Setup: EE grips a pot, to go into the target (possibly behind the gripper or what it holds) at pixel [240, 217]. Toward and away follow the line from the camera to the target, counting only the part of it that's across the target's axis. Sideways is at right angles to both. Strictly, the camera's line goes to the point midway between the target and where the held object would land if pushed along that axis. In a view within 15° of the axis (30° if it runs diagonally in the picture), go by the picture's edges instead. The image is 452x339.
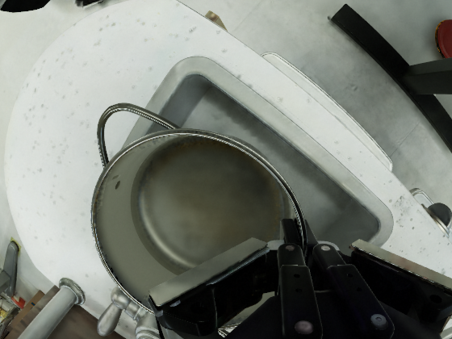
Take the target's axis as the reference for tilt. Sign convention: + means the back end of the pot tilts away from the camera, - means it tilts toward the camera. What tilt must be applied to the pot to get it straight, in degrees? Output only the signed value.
+2

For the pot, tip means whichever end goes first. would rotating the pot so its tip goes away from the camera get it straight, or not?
no

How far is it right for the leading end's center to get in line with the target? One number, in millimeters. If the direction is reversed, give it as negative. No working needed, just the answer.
+25

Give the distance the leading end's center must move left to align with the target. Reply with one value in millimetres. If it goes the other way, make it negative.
-25

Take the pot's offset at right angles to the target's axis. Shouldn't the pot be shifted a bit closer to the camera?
No

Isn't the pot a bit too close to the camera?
Yes

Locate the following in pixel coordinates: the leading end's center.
(210, 209)

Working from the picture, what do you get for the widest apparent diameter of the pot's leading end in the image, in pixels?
136 px

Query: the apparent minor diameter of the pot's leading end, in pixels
123 px

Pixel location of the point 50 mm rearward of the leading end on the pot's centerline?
(194, 238)

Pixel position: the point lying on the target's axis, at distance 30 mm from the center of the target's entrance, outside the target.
(236, 232)

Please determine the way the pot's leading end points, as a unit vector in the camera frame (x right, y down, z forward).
[0.04, -0.31, 0.95]

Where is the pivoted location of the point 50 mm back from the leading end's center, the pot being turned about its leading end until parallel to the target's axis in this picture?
(193, 240)
